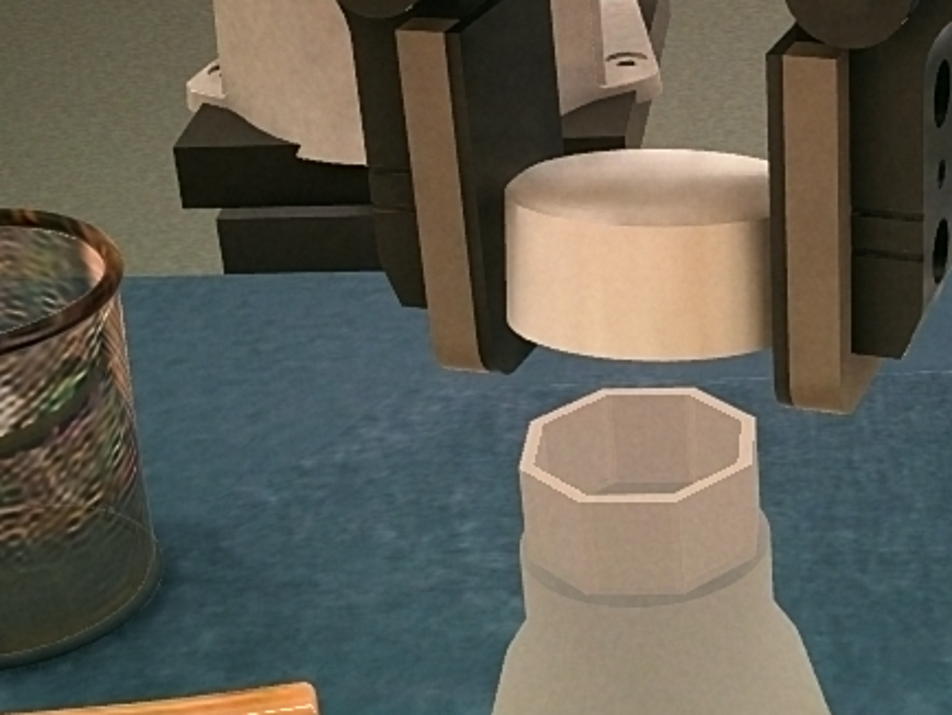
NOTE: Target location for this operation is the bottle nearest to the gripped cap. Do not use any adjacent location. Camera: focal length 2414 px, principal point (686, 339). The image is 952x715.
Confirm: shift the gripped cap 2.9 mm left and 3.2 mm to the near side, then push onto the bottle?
No. Tilt the gripped cap's top 4 degrees left and 10 degrees to the near side, pivoting on its lower end. Then make that move, and slide it straight on.
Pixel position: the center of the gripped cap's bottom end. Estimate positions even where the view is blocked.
(658, 315)
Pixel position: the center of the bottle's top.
(638, 442)
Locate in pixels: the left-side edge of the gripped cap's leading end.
(507, 316)
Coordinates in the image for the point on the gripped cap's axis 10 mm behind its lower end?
(659, 218)
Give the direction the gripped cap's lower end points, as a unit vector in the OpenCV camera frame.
[-0.01, 0.96, 0.29]
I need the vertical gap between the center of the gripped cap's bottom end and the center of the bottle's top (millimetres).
12.6 mm
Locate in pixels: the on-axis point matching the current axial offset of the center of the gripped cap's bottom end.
(630, 332)
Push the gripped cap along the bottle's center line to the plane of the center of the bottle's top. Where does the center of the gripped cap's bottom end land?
(666, 425)
